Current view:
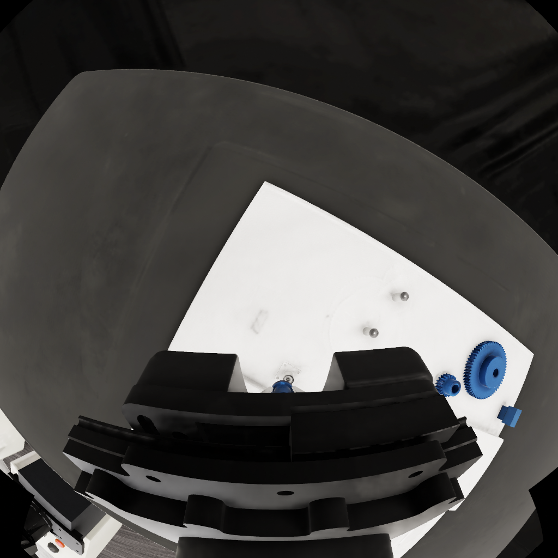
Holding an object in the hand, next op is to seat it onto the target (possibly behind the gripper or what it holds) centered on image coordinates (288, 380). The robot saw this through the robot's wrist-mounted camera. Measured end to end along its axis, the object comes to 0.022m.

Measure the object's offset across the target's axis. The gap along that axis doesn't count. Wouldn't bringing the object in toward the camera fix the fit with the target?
No

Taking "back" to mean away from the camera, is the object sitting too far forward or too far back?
too far forward

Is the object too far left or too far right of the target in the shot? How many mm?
Left, 5 mm

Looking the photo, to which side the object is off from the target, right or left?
Left
